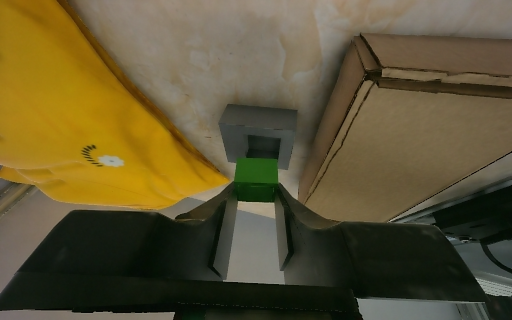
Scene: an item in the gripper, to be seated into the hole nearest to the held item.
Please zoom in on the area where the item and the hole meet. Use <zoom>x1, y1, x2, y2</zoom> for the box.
<zoom>200, 110, 310, 220</zoom>
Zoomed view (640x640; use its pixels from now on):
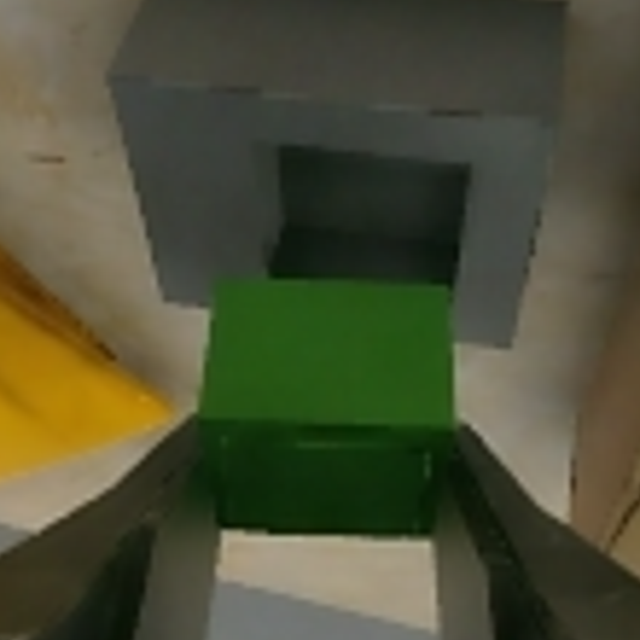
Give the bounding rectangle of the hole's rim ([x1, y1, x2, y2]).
[250, 140, 471, 304]
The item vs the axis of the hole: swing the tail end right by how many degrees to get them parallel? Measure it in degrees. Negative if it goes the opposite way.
-8
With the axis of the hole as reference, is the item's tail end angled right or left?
right
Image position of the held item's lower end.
(330, 348)
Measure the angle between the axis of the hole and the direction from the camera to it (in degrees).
48
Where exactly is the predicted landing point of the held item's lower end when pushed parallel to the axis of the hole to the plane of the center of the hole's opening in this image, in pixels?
(359, 217)
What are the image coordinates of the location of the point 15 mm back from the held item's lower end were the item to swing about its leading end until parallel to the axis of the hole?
(310, 435)
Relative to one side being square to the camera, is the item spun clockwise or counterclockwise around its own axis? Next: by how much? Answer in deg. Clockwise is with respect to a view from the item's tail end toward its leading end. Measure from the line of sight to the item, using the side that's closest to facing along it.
0 degrees
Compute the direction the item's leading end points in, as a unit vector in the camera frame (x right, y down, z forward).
[0.04, -0.78, 0.62]
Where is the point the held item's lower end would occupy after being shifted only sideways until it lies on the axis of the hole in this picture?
(329, 358)
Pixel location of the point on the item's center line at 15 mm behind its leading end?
(326, 437)
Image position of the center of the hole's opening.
(358, 227)
